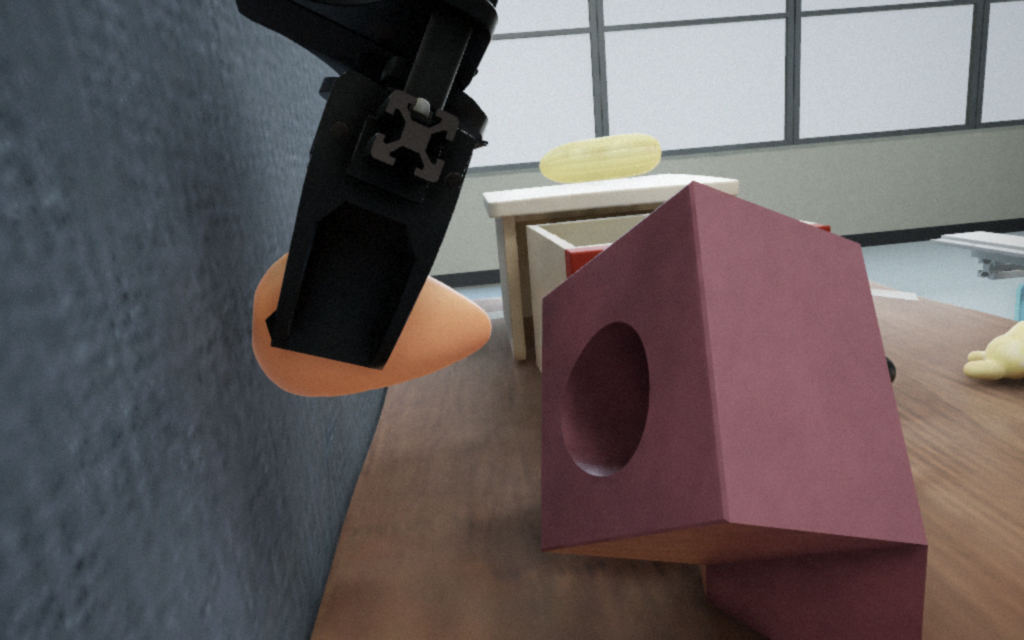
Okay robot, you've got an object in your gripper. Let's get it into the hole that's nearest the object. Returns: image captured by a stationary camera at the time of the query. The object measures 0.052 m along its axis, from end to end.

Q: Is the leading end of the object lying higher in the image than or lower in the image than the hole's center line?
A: higher

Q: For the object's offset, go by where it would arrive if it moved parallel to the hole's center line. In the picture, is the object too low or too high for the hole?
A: It's too high in the picture.

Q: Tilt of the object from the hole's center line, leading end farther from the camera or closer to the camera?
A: closer

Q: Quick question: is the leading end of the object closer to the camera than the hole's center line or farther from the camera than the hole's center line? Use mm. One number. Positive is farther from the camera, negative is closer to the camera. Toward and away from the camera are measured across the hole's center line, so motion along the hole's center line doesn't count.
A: 16

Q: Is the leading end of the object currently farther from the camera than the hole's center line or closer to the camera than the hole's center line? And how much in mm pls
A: 16 mm farther

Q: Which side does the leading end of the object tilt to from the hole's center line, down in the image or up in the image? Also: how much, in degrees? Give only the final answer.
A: 10° up

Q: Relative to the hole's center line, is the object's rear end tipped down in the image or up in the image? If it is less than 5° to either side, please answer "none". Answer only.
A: down
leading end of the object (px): (490, 328)
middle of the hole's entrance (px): (602, 399)
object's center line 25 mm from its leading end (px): (384, 325)
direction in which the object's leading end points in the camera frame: [0.94, 0.04, 0.33]
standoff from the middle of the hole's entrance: 24 mm
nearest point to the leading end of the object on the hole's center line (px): (508, 380)
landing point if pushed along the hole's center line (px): (576, 348)
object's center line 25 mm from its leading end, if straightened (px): (388, 305)
